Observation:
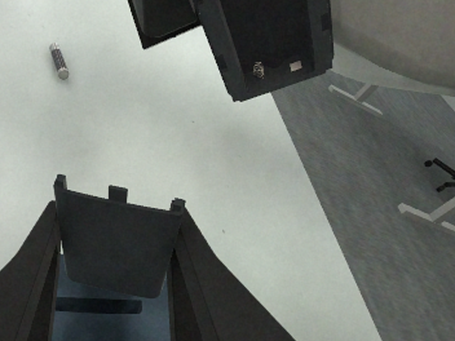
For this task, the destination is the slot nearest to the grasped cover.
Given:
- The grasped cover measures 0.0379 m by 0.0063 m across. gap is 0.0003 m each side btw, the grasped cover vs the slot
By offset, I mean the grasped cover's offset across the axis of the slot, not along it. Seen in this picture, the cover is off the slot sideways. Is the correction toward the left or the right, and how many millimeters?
Toward the left, 4.9 mm
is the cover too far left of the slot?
no
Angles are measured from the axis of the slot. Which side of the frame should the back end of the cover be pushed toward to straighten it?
Right
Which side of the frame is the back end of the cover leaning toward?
Left
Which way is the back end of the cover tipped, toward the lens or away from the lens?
Toward the lens
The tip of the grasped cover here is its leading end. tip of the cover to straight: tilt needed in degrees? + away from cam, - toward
-1.8°
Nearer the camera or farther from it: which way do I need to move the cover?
Nearer the camera.
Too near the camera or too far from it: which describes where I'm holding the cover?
Too far from it.
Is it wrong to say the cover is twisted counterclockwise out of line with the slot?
Yes
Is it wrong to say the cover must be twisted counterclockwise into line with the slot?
No
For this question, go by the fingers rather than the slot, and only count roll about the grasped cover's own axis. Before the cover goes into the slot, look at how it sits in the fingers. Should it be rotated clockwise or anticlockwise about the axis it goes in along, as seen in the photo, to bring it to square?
It should be rotated anticlockwise.
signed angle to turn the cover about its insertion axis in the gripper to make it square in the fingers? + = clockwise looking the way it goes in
-12.2°
